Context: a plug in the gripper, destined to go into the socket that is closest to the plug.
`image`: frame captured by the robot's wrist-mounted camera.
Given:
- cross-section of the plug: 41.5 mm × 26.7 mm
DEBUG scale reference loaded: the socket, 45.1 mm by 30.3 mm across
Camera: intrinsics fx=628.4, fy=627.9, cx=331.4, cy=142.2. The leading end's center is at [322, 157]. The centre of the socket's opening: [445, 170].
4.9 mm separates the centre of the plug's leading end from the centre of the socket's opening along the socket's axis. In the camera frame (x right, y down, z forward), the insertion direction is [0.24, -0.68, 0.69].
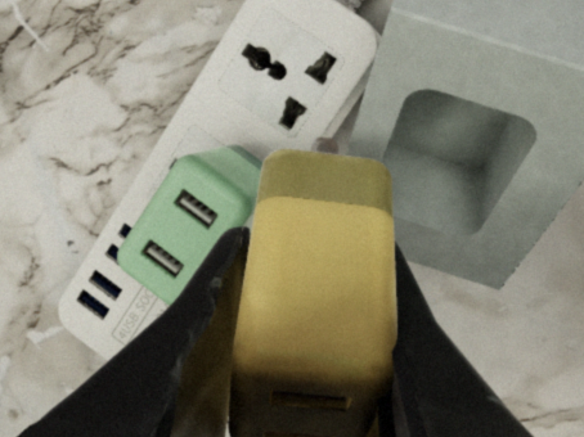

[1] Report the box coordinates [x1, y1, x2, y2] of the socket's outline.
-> [364, 82, 546, 241]

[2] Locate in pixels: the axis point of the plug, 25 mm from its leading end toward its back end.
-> [316, 243]

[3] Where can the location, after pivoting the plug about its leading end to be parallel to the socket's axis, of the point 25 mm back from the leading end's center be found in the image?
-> [292, 238]

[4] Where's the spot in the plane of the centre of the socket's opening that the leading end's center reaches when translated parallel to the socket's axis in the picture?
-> [327, 143]

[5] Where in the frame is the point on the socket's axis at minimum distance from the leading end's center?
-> [442, 185]

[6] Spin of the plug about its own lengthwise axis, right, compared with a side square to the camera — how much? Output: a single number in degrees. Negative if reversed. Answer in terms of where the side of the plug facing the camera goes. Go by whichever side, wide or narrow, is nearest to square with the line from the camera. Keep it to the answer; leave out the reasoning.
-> 4.8

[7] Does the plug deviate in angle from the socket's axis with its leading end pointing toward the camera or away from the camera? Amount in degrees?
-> 0.1° toward

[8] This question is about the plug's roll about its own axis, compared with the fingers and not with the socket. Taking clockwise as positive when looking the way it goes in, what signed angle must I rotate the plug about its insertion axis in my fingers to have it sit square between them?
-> -5.9°

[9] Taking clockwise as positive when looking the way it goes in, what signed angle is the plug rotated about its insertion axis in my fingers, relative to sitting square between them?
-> 5.9°

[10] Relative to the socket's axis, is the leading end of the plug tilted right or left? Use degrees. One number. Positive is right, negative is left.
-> -11.8

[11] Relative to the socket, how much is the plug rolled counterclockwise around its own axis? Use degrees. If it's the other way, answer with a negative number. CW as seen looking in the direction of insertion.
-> 2.8
